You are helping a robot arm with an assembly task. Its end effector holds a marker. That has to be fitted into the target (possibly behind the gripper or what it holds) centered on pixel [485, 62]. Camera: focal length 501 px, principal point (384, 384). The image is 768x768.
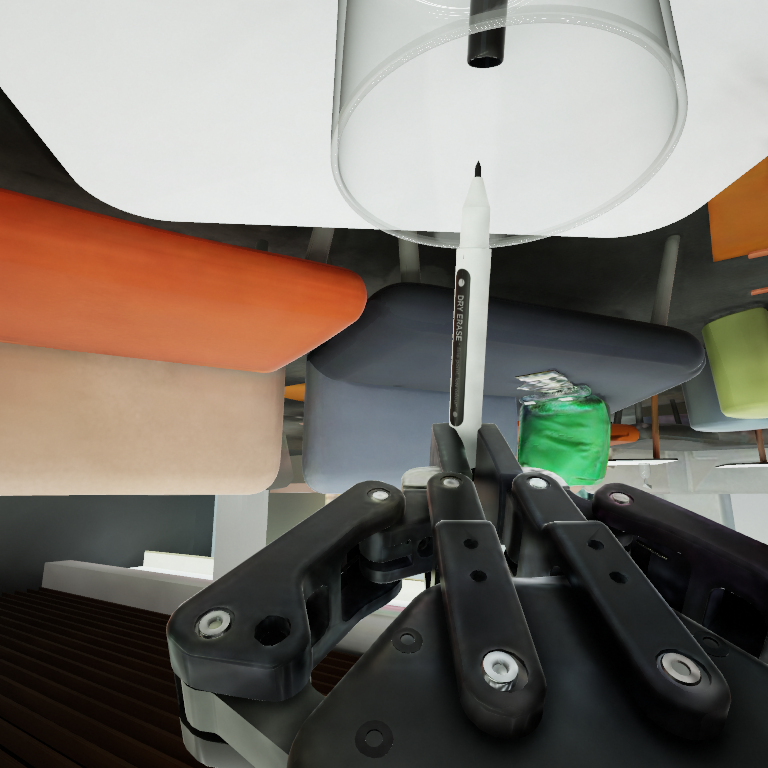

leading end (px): (478, 159)
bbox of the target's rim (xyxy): [469, 56, 500, 67]
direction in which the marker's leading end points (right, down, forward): [0.02, -0.98, -0.20]
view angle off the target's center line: 73 degrees
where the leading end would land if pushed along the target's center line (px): (484, 62)

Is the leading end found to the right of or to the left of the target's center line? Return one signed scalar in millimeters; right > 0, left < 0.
0

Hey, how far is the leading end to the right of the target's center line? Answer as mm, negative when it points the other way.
0

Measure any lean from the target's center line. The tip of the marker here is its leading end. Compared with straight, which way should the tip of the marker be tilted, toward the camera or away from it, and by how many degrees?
Toward the camera, 5°

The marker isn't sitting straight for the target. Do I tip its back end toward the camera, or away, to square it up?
Away
